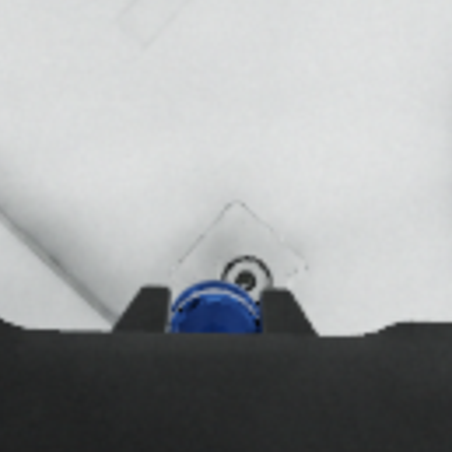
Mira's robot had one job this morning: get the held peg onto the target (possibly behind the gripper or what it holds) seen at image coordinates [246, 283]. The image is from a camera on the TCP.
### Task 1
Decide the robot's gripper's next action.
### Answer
Tilt the held peg's rear end 3° to the right, pivoting on its leading end. Shift the held peg 6 mm to the right and 5 mm toward the top of the picture. Then slide it straight on.
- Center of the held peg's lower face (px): [214, 329]
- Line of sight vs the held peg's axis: 7°
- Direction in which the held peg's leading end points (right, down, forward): [-0.04, 0.17, 0.99]
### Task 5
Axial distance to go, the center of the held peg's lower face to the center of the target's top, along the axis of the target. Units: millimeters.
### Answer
Hard to tell from nearly end-on: about 0 to 21 mm. A look from the side would help.
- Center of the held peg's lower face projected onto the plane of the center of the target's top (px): [209, 312]
